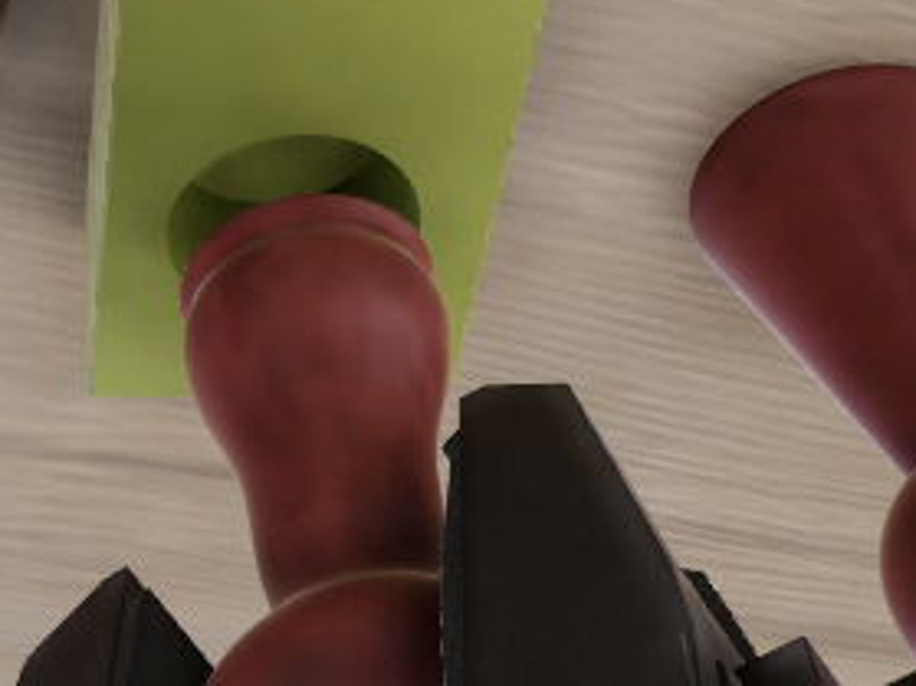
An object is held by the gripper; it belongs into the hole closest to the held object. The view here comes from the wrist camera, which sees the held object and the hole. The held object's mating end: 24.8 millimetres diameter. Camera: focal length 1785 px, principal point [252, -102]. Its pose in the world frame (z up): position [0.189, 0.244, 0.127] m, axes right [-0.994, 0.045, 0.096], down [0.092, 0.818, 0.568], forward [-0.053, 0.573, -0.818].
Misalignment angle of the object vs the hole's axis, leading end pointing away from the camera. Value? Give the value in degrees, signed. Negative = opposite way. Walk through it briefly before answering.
If it were straight, the object would be seen about 47° from end-on
It's seen about 46° from end-on
Its tail end leans 47 - 46 = 1° closer to the camera, so its leading end points farther from the camera
=> 1

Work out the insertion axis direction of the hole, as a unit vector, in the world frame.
[0.00, 0.00, -1.00]

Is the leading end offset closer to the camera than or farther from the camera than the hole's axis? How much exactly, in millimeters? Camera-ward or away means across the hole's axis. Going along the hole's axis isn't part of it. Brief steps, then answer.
Leading end at [305, 282], hole at [293, 230]
Gap along the axis ≈ 11.5 mm
Pushed straight in, it lands at [291, 198]
Its miss has a component of 32.2 px closer to the camera
Scale that way ≈ 6.99 px/mm
Offset = 32.2 / 6.99 = 4.6 mm
=> Closer, 4.6 mm

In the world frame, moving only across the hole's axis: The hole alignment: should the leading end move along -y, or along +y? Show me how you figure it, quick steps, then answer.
Move right ≈ -0.3 mm, along [-1.00, -0.08, 0.00]
Move farther from the camera ≈ 4.6 mm, along [-0.08, 1.00, 0.00]
y: -0.3 × -0.08 + 4.6 × 1.0 = 4.6 mm
=> +y

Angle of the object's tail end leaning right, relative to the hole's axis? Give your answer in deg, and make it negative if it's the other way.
1

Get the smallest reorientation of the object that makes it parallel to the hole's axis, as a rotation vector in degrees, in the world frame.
[-1, 1, 0]
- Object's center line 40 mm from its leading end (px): [371, 656]
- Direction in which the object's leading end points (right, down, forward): [-0.10, -0.55, 0.83]
